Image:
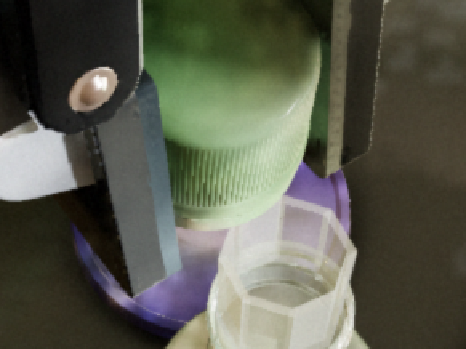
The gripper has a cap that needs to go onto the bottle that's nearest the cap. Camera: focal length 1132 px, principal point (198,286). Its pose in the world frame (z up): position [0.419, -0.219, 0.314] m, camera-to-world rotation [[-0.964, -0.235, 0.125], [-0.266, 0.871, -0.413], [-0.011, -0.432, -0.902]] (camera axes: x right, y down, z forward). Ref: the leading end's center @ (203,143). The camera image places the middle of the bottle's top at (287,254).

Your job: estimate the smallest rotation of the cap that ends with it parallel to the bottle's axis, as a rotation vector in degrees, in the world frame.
[3, 3, 0]
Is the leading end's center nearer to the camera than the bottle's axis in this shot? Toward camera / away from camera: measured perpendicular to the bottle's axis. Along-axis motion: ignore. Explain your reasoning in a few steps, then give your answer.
Leading end at (203,143), bottle at (287,254)
Gap along the axis ≈ 27.3 mm
Pushed straight on, it lands at (204,242)
Its miss has a component of 7.5 px further from the camera
Scale that way ≈ 5.91 px/mm
Offset = 7.5 / 5.91 = 1.3 mm
Answer: no
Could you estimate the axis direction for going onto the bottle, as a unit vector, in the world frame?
[0.00, 0.00, -1.00]
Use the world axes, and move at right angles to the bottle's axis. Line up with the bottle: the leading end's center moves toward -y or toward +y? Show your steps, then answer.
Move to the right ≈ 12.5 mm, along [-0.98, -0.20, 0.00]
Move further from the camera ≈ -1.3 mm, along [0.20, -0.98, 0.00]
y: 12.5 × -0.2 + -1.3 × -0.98 = -1.2 mm
Answer: -y
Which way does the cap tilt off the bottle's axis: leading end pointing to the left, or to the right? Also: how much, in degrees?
2° left
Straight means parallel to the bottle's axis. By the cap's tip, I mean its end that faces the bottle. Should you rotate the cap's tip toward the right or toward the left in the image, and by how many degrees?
Toward the right, 2°
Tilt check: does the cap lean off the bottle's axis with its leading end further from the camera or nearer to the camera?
further
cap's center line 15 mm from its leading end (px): (207,81)
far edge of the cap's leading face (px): (209,61)
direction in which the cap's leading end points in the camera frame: [-0.02, 0.37, 0.93]
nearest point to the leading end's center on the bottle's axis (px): (300,157)
